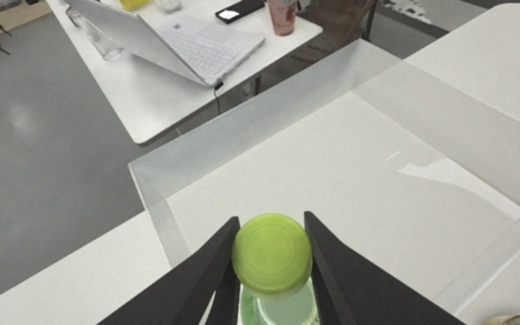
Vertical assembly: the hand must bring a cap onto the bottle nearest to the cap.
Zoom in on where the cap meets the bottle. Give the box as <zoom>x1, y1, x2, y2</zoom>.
<zoom>240, 185, 380, 325</zoom>
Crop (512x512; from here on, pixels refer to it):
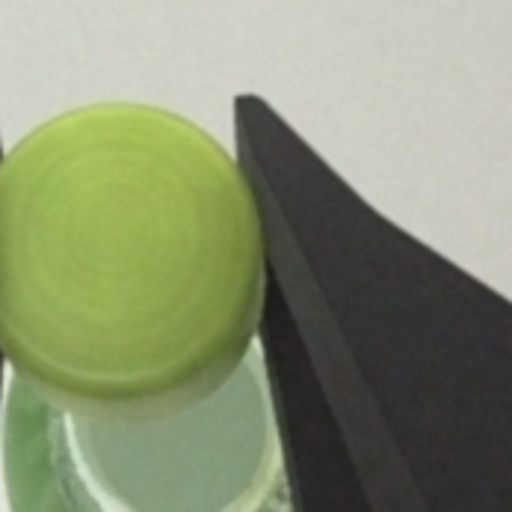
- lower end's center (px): (122, 270)
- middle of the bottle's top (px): (170, 400)
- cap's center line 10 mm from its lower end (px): (113, 237)
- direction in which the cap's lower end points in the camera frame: [0.13, 0.63, 0.76]
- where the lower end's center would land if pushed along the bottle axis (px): (140, 318)
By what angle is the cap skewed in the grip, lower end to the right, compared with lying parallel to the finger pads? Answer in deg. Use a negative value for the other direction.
1
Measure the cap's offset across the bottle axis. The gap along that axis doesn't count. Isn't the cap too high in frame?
Yes
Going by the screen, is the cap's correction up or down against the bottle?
The correction is down on the screen.
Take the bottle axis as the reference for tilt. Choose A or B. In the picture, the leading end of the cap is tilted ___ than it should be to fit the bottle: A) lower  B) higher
A
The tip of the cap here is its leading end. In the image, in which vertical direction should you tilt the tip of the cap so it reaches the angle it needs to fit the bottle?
Up
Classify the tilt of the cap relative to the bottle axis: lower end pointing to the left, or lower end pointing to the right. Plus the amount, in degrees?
0°
